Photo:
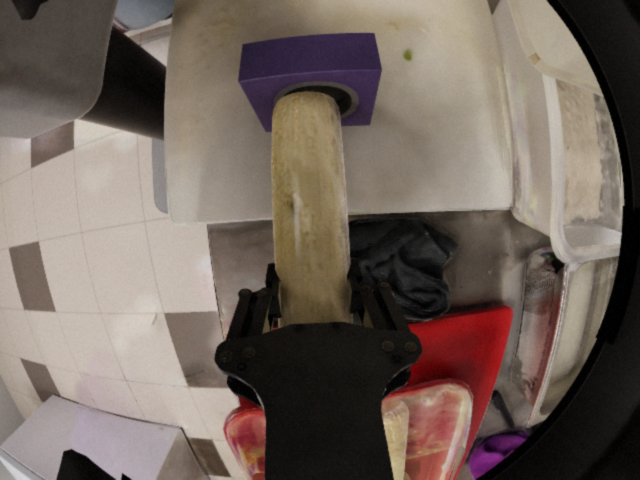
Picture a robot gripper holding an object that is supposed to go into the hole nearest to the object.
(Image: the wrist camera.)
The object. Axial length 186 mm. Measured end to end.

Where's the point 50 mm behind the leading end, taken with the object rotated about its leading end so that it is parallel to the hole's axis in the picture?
[308, 168]
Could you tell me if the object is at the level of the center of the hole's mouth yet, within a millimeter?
yes
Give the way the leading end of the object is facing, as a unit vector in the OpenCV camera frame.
[-0.05, -0.99, 0.09]
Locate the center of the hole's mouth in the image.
[316, 104]
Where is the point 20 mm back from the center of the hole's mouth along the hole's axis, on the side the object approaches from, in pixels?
[317, 128]
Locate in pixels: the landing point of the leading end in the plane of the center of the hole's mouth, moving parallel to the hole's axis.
[305, 102]
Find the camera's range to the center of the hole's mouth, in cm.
20.8 cm
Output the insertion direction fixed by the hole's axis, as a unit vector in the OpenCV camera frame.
[-0.04, -0.99, 0.09]
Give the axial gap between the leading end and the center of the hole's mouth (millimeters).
0.3 mm
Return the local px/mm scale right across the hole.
1.4
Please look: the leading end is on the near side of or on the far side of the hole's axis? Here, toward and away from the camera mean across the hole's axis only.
near side
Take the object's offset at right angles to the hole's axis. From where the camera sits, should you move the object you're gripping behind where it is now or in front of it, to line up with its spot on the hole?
Behind
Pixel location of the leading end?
[305, 102]
